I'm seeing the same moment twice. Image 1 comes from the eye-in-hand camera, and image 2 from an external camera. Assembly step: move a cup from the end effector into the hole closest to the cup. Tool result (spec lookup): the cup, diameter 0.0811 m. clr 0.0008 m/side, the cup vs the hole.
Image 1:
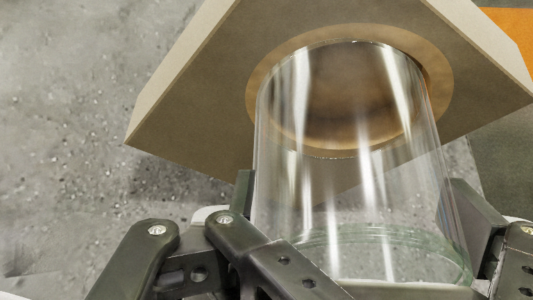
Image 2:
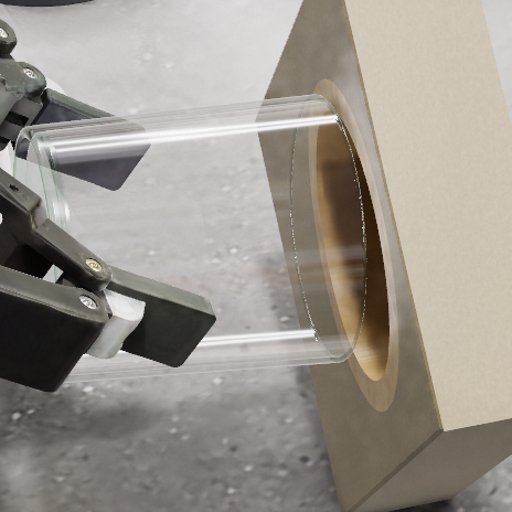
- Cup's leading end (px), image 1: [338, 106]
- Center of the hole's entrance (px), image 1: [345, 104]
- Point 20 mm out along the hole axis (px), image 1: [347, 136]
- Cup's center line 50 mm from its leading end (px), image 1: [346, 192]
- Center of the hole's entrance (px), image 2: [351, 246]
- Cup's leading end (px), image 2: [329, 228]
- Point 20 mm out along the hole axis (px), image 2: [287, 257]
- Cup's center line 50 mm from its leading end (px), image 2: [168, 243]
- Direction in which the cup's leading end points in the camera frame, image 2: [0.96, -0.10, 0.27]
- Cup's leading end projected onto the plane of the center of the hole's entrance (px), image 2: [347, 225]
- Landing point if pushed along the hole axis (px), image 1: [337, 98]
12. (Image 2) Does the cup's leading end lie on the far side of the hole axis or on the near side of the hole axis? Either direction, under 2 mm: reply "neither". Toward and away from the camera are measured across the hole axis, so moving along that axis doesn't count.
neither
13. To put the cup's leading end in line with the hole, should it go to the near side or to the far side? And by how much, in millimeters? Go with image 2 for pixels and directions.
Near side, 0.2 mm
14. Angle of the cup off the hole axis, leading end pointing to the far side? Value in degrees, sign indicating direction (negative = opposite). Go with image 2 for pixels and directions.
4
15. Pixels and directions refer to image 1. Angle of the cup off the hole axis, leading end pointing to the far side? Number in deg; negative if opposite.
6
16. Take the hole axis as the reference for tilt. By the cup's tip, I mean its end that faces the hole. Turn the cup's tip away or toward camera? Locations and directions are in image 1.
toward
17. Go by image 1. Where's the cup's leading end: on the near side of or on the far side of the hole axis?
Near side
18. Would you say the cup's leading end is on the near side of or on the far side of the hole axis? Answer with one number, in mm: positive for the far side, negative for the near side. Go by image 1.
-5.5
